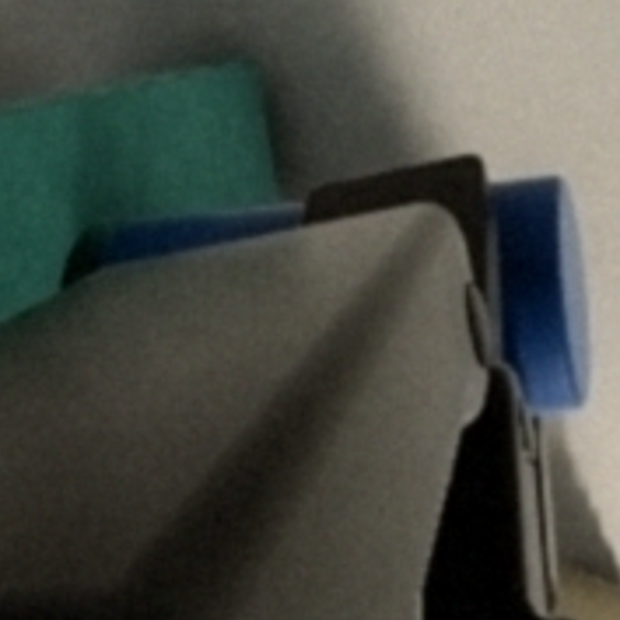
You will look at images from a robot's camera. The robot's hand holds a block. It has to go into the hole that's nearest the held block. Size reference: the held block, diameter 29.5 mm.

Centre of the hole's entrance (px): (119, 326)
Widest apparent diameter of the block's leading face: 210 px
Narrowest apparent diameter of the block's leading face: 103 px
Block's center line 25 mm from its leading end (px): (309, 315)
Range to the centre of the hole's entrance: 14.9 cm
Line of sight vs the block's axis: 61°
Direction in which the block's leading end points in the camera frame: [-0.96, 0.13, 0.24]
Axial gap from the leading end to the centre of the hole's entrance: 3 mm

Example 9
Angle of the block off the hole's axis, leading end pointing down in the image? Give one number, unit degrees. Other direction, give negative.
0

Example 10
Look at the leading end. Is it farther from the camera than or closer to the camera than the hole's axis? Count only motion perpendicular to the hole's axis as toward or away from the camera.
Farther

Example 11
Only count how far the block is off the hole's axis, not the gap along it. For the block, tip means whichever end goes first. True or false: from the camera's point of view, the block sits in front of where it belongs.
False

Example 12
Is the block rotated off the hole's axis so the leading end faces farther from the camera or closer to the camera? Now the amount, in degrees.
0°
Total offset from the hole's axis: 2 mm
